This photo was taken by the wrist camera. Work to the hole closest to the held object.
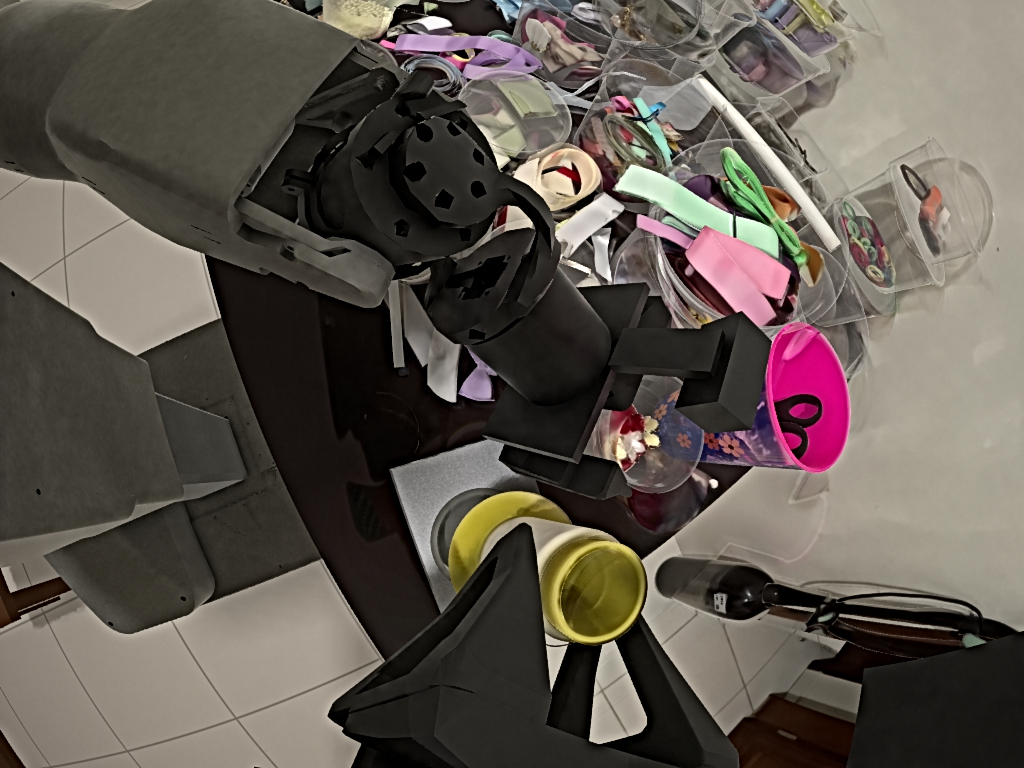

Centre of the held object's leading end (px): (516, 559)
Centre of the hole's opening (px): (483, 540)
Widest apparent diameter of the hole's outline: 92 px
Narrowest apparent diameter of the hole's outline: 88 px
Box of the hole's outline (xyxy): [437, 494, 527, 584]
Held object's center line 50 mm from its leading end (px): (571, 580)
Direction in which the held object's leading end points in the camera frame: [-0.33, 0.23, 0.92]
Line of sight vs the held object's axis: 22°
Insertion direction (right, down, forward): [-0.30, 0.18, 0.94]
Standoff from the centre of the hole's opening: 97.8 mm
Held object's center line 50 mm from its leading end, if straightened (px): (567, 589)
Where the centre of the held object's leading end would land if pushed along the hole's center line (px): (466, 528)
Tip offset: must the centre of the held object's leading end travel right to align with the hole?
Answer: Yes
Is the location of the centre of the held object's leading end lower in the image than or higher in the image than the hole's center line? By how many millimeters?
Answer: Higher, 8.1 mm
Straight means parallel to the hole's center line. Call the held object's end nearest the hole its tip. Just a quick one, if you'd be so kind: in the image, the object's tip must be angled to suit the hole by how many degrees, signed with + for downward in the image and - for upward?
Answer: -3°
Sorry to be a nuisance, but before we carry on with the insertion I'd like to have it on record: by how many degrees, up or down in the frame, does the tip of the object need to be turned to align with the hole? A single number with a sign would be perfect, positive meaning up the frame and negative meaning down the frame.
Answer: +3°
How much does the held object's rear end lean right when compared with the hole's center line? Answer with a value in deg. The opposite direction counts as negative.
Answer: +2
